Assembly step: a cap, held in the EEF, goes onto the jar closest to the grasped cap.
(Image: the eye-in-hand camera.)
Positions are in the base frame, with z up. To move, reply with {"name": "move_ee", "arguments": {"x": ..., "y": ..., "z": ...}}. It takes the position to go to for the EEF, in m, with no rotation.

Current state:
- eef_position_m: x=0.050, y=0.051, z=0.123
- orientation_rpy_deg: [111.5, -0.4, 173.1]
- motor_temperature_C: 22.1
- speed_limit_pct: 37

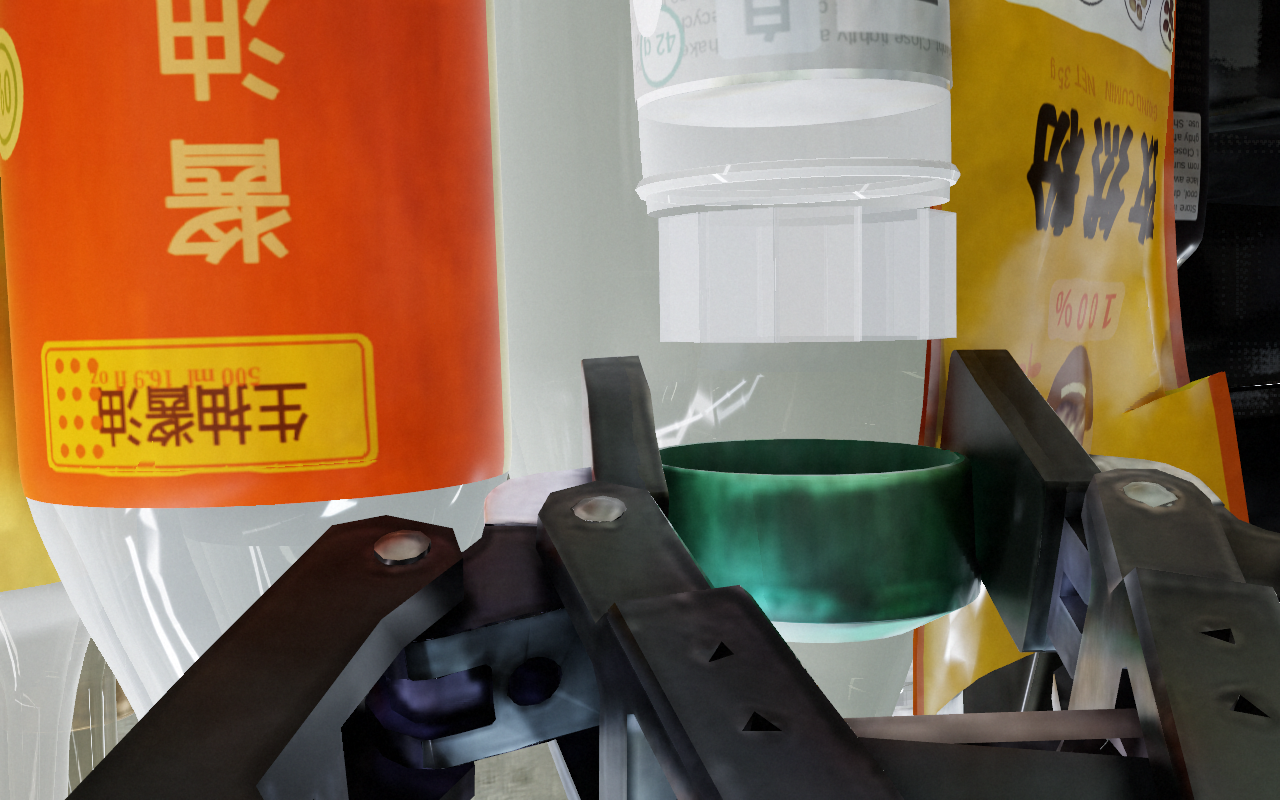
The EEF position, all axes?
x=0.050, y=0.051, z=0.123
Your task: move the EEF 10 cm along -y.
{"name": "move_ee", "arguments": {"x": 0.050, "y": -0.049, "z": 0.123}}
